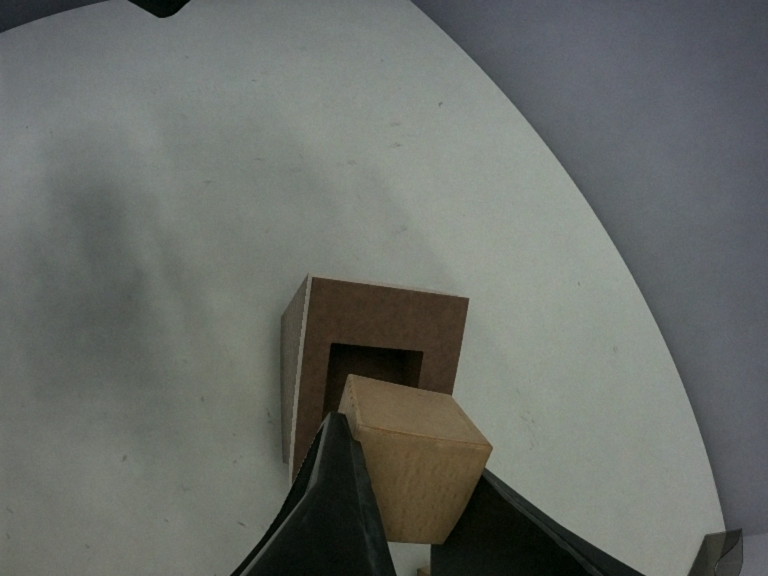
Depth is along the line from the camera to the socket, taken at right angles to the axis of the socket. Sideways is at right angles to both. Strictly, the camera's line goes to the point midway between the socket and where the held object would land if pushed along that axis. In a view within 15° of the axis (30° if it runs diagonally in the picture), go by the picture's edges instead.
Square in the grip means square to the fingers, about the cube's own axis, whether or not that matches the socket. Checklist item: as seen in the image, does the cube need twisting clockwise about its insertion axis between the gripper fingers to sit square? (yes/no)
Yes

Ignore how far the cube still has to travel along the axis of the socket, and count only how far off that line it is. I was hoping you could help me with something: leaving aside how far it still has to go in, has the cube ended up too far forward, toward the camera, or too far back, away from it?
back

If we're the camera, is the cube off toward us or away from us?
away from us

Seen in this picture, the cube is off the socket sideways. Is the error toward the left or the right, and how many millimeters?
Toward the left, 2 mm

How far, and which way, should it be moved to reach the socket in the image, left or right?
2 mm right

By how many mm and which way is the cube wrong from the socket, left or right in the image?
2 mm left

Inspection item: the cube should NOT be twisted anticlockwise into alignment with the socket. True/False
False

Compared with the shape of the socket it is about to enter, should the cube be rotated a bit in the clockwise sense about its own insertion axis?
No

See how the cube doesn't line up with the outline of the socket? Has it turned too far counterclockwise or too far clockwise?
clockwise

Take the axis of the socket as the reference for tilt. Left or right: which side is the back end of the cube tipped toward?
Left
